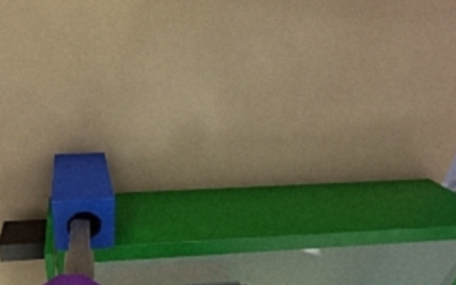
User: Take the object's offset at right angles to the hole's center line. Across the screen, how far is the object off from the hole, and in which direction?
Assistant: 1.6 mm to the left
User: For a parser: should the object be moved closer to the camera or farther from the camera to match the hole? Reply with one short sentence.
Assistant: It should be moved farther from the camera.
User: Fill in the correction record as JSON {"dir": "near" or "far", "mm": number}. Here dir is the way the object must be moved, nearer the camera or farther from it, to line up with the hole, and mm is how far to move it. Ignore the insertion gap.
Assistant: {"dir": "far", "mm": 3.0}
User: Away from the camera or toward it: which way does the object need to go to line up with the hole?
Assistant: away
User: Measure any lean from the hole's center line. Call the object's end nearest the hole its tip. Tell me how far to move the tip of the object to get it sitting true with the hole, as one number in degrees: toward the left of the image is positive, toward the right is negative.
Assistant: 3°
